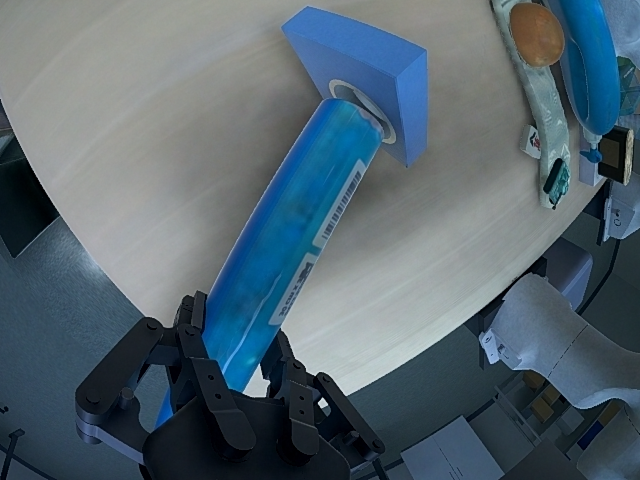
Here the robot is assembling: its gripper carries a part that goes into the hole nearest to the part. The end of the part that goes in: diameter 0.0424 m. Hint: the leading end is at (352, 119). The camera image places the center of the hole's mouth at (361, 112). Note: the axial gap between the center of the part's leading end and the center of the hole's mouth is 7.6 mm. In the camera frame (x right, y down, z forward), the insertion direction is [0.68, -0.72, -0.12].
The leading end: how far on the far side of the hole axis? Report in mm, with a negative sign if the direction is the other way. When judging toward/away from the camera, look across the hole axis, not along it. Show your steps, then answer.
Leading end at (352, 119), hole at (361, 112)
Gap along the axis ≈ 7.6 mm
Pushed straight in, it lands at (361, 111)
Its miss has a component of 0.5 px nearer to the camera
Scale that way ≈ 0.51 px/mm
Offset = 0.5 / 0.51 = 1.0 mm
Answer: -1.0
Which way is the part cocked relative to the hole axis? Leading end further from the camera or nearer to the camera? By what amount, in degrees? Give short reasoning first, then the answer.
If it were straight, the part would be seen about 74° from end-on
It's seen about 66° from end-on
Its back end leans 74 - 66 = 8° nearer to the camera, so its leading end points further from the camera
Answer: further, 8 deg
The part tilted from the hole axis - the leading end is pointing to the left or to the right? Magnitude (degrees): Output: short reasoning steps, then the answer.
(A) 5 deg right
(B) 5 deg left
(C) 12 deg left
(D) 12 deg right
Leading end at (352, 119)
50 mm back along its center line: (310, 190)
If it were straight, that would be at (294, 180)
The difference has a component of 18.7 px to the right
At about 1.75 px/mm, that's 18.7 / 1.75 = 10.7 mm
Its back end leans asin(10.7 / 50) = 12° that way, so its leading end points to the left
Answer: C
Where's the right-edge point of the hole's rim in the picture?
(388, 138)
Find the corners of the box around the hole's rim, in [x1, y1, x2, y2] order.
[333, 84, 390, 138]
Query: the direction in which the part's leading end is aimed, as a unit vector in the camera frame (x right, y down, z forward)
[0.49, -0.87, -0.02]
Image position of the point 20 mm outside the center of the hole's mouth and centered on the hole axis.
(339, 134)
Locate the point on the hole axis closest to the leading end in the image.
(353, 120)
